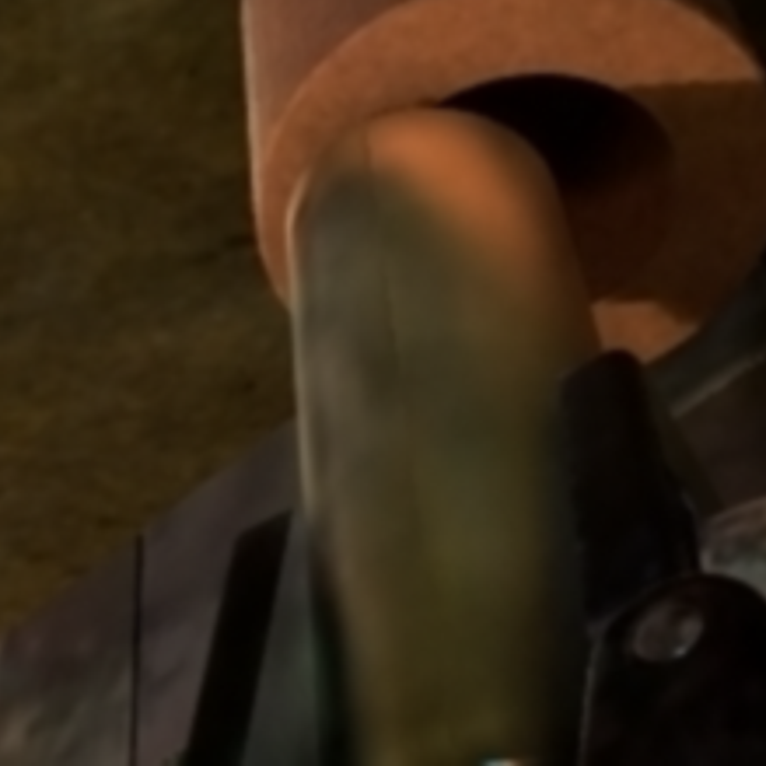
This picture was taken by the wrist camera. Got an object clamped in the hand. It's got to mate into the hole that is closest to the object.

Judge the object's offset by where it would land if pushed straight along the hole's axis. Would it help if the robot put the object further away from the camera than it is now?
Yes

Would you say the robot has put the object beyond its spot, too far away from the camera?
No

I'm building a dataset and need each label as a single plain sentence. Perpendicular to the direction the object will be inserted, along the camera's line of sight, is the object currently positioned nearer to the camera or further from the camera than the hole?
It is positioned nearer to the camera.

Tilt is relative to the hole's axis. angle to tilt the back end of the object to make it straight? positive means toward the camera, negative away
-2°

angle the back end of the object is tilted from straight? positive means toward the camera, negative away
+2°

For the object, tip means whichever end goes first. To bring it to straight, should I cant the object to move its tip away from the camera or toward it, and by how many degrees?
Tip toward the camera, 2°

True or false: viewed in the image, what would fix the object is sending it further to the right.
True
